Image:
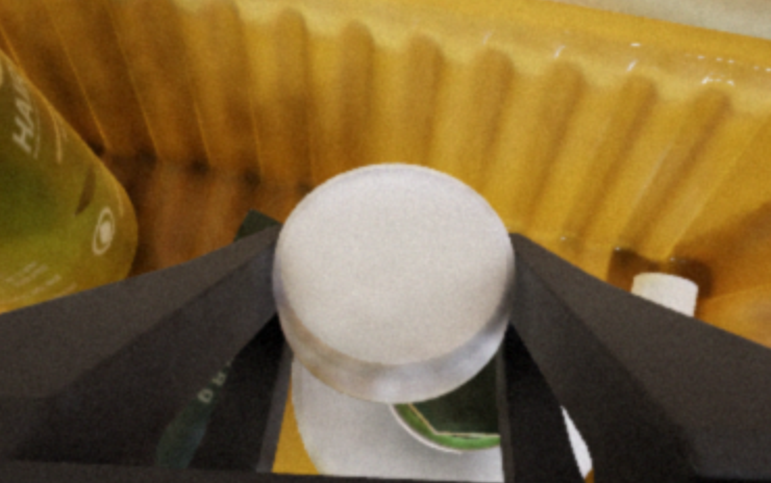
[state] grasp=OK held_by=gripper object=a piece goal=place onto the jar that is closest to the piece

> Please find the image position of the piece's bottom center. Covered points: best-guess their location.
(394, 294)

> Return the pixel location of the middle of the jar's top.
(473, 352)

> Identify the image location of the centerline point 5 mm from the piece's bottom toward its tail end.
(394, 276)

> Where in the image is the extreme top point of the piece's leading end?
(394, 199)

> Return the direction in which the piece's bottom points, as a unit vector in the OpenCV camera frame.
[-0.01, 0.51, 0.86]

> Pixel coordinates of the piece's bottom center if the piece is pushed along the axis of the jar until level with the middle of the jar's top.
(394, 317)

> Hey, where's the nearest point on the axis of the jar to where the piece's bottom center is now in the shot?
(483, 334)

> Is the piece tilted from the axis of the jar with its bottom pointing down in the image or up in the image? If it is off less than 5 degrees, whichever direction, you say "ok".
Down

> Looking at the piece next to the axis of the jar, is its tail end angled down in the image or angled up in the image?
Up

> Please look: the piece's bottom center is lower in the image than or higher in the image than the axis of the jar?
Higher

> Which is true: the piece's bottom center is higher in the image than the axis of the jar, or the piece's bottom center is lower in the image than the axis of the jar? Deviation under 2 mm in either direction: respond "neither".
Higher
